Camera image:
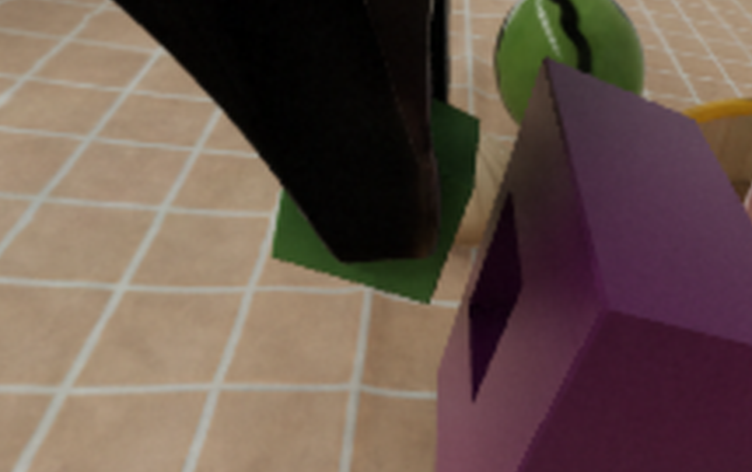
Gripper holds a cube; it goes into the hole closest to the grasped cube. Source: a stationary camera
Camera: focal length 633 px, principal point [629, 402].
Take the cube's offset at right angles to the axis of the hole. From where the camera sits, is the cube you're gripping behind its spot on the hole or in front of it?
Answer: Behind
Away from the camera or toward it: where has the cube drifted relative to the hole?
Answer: Away from it
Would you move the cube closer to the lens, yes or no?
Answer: Yes
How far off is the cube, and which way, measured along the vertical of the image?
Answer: 16.5 mm toward the top
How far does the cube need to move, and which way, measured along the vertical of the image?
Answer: 16.5 mm toward the bottom
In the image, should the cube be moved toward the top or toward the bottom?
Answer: Bottom
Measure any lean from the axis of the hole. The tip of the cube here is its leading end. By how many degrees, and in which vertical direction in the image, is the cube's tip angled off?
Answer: 5° down
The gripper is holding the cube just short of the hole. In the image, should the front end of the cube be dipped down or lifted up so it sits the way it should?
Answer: up
